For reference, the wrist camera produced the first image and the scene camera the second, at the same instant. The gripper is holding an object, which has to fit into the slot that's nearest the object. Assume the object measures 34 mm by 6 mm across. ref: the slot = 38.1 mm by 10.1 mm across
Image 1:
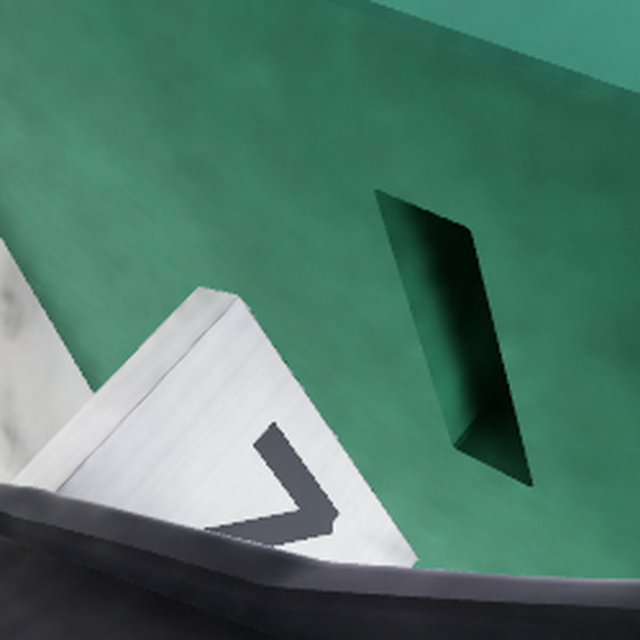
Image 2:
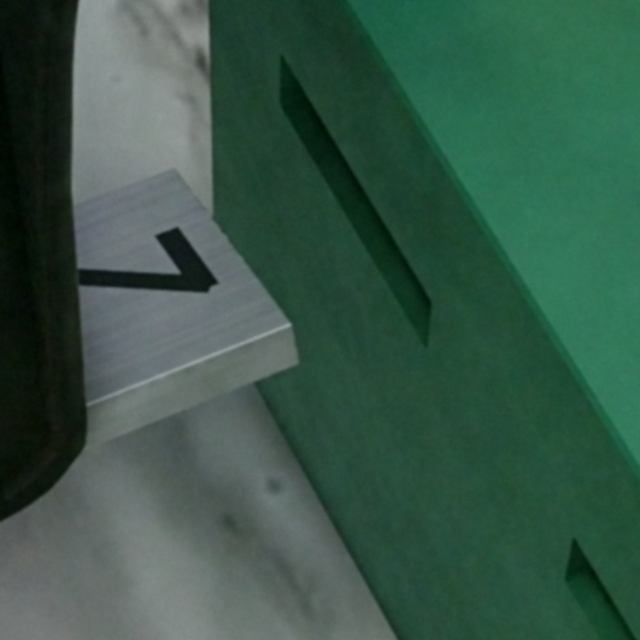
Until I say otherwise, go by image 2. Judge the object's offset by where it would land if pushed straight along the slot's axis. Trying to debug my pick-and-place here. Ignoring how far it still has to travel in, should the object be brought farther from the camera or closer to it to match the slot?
Closer

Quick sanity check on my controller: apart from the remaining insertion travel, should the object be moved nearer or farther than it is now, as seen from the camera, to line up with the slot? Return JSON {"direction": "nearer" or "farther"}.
{"direction": "nearer"}

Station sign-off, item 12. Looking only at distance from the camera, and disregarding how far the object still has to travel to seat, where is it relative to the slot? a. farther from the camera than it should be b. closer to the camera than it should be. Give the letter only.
a

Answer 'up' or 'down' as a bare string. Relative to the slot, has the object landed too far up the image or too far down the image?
down

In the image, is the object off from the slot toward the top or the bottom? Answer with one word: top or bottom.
bottom
